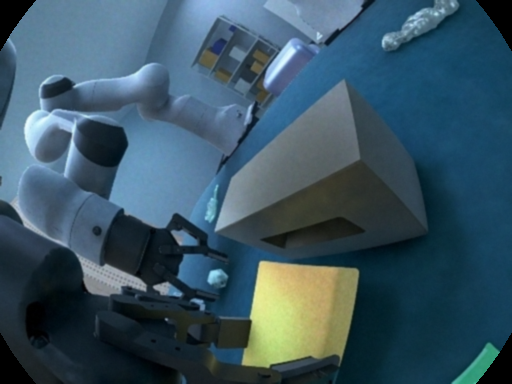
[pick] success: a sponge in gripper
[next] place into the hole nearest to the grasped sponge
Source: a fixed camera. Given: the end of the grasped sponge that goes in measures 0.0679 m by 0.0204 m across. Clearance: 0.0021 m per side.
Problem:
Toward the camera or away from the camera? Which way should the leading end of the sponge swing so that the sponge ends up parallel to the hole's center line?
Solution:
Away
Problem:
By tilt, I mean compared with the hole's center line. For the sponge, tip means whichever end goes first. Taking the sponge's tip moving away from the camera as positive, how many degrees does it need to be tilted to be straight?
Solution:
10°
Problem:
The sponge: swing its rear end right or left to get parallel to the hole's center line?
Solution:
Left
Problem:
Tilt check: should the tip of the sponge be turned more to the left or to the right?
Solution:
right
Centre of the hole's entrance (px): (305, 237)
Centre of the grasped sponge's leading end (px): (302, 265)
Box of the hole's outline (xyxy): [258, 215, 367, 249]
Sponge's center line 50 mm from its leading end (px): (289, 344)
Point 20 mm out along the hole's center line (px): (301, 269)
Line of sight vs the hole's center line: 71°
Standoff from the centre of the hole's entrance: 17.4 mm
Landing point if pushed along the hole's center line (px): (306, 237)
